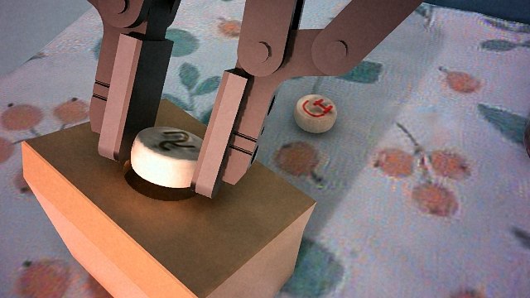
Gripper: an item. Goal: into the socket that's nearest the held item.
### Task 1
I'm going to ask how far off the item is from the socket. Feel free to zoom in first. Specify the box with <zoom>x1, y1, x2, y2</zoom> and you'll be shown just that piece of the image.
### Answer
<zoom>110, 110, 250, 250</zoom>
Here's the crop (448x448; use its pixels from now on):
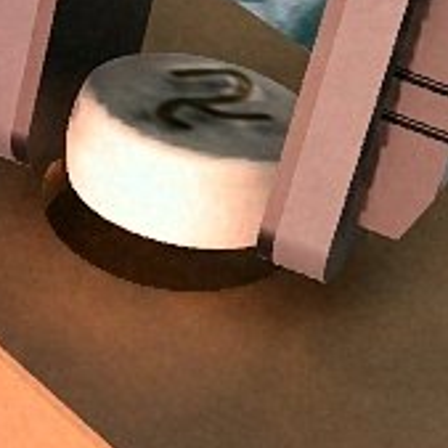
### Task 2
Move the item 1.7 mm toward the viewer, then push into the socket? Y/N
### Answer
No. That move goes the wrong way. Tilt the item's tail end 2° to the left and 10° toward the viewer, pivoting on its leading end. Shift the item 1.7 mm away from the viewer. Then guide it straight in.
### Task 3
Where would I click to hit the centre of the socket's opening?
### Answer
(180, 200)
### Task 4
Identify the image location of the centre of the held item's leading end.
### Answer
(186, 190)
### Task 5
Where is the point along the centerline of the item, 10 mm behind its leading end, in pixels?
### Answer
(206, 102)
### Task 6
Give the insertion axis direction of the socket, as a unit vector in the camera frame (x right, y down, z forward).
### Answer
[-0.27, 0.80, 0.54]
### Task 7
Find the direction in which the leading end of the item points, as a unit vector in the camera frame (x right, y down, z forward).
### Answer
[-0.29, 0.88, 0.38]
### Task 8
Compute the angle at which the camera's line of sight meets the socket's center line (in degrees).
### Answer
51°
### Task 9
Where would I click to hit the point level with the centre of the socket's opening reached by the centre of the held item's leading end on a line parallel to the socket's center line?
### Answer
(182, 211)
